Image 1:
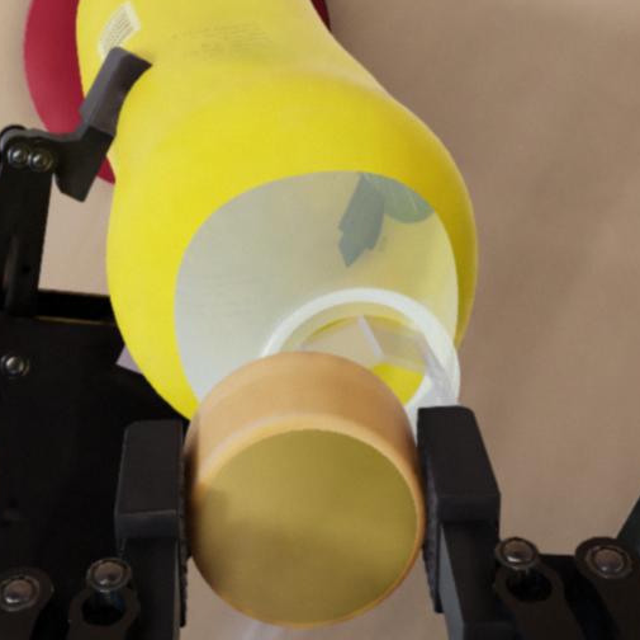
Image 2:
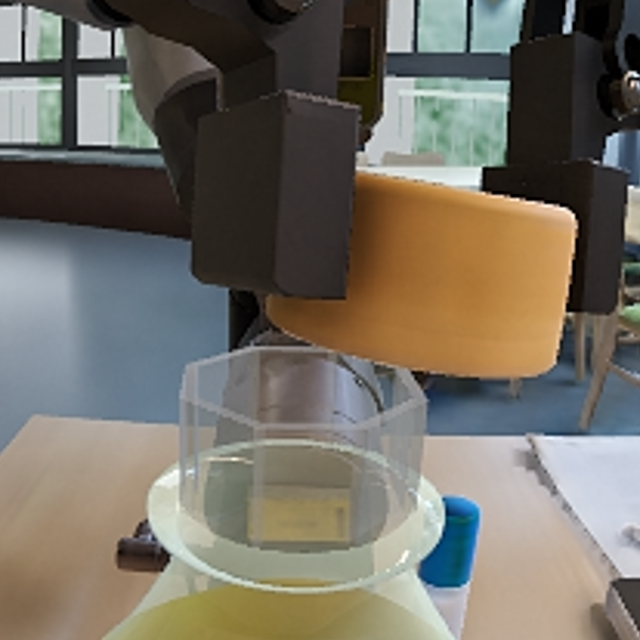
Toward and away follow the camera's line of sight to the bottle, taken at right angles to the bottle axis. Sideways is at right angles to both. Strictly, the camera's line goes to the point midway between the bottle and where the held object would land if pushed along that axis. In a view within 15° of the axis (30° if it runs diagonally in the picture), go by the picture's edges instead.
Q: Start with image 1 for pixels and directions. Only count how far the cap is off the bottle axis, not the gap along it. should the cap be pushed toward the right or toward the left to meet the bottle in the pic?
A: toward the right
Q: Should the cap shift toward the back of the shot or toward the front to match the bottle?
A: Toward the back
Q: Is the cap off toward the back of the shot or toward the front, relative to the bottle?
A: Toward the front
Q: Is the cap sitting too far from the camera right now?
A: No
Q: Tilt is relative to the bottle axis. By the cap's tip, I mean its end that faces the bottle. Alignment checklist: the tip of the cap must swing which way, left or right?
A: left
